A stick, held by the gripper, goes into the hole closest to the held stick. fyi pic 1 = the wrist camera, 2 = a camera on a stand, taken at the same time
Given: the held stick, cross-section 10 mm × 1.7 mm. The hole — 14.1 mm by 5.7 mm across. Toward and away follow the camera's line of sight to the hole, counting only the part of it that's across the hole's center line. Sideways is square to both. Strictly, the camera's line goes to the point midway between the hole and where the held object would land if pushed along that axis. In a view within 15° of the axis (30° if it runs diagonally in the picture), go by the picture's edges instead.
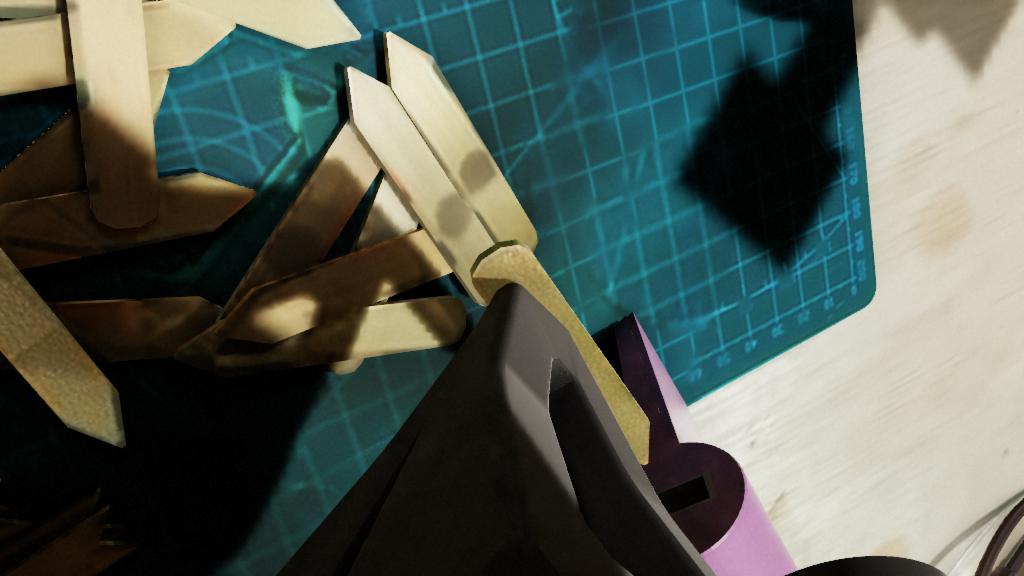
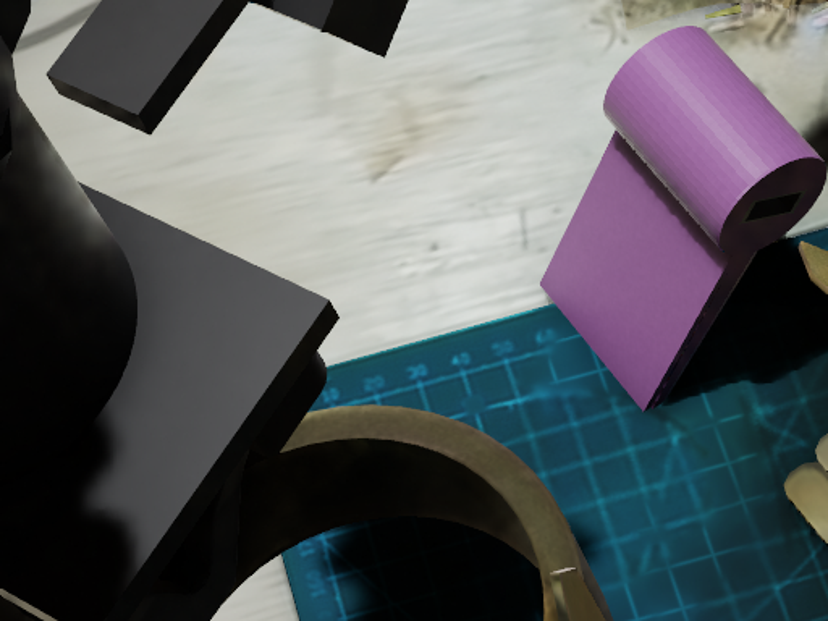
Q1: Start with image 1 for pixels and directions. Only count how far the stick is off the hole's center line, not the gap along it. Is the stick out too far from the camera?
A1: Yes

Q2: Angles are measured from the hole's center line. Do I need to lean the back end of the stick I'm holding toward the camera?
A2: No.

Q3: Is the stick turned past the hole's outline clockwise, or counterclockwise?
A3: counterclockwise

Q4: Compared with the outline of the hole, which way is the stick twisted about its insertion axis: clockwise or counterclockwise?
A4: It's twisted counterclockwise.

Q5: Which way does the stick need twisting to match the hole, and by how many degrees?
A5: Clockwise, 11°
